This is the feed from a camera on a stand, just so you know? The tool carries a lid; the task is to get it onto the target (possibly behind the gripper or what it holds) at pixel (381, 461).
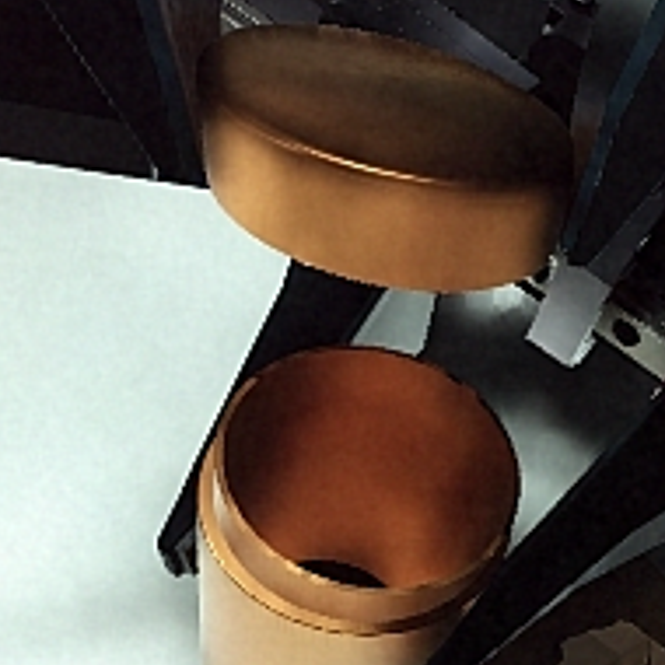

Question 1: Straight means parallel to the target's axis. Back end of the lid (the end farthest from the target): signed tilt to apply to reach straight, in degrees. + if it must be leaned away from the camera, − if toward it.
-13.1°
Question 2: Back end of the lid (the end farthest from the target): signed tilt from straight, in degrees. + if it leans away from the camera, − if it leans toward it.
13.1°
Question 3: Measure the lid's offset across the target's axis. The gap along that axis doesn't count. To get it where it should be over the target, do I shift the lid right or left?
right
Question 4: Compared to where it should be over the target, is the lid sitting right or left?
left
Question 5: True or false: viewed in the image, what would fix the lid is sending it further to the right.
True
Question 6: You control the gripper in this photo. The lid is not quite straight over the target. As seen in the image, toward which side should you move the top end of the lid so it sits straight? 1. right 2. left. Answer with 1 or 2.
1
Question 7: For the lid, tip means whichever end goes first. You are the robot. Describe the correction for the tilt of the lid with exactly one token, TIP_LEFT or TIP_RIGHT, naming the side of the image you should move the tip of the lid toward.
TIP_LEFT
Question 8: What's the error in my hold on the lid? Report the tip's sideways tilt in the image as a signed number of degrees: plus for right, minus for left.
9.2°
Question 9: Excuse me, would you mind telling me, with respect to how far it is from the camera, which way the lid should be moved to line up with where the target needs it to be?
Nearer the camera
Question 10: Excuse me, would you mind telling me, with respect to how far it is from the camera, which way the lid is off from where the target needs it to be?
Too far from the camera
